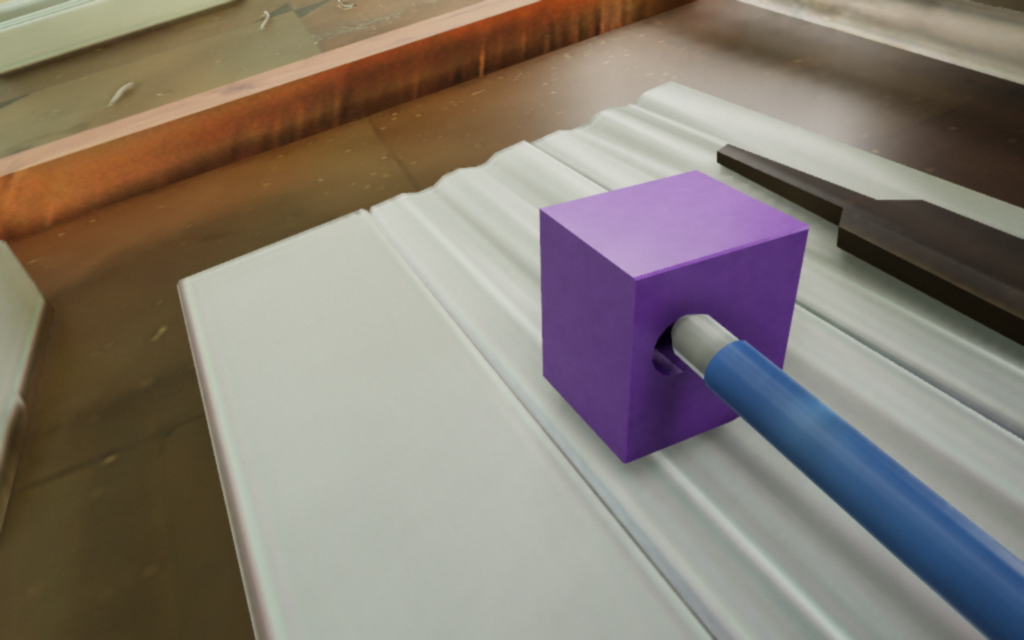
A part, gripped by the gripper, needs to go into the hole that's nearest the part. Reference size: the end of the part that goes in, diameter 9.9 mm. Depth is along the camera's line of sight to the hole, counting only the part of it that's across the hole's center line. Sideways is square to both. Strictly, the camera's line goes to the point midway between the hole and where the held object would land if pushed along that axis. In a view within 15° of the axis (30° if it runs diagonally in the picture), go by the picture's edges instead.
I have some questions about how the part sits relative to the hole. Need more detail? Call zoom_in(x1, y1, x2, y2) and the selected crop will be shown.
zoom_in(540, 210, 760, 430)
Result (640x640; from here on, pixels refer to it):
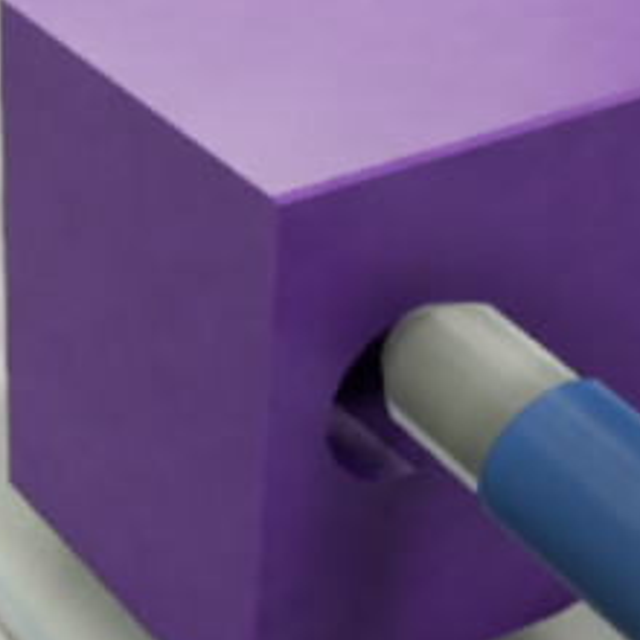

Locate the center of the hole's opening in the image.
x=409, y=397

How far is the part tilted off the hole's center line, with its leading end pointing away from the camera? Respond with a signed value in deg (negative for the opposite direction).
-5

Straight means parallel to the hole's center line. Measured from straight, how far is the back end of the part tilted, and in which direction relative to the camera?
5°, away from the camera

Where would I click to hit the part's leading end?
x=415, y=339

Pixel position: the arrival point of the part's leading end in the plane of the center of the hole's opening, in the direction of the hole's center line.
x=393, y=323

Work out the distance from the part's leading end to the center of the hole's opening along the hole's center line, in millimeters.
2.1

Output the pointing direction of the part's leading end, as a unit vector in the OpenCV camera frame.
[-0.47, -0.53, 0.70]

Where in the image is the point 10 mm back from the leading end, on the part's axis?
x=523, y=431

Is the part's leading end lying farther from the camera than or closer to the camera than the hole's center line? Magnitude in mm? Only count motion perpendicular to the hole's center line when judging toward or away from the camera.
5.6 mm closer

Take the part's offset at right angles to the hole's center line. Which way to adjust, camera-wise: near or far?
Far.

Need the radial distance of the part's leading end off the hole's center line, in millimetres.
6.4

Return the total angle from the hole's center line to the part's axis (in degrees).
5
